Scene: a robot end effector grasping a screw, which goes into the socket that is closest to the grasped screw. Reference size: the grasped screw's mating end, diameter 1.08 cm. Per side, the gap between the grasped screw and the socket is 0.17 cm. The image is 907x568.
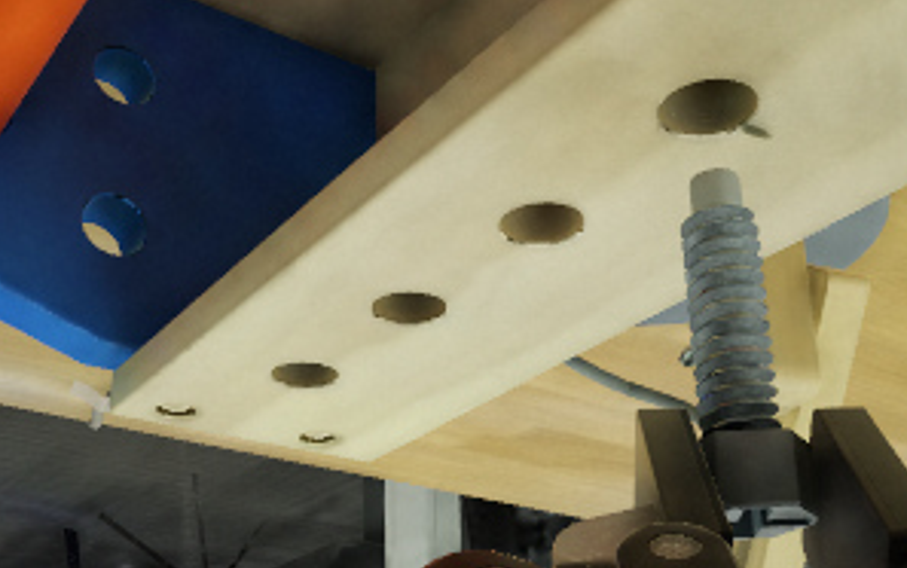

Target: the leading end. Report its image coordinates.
(714, 179)

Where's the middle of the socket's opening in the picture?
(708, 109)

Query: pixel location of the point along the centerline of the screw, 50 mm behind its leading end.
(748, 514)

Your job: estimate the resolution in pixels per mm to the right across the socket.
7.0

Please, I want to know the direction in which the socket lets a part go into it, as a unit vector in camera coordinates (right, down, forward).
[-0.04, -0.95, 0.32]

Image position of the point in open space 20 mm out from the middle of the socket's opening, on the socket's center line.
(721, 232)

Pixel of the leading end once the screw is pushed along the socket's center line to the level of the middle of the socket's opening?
(707, 118)

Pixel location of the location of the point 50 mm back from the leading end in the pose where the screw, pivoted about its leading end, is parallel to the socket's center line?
(748, 513)

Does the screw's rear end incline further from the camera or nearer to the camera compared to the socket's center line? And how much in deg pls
further, 1 deg
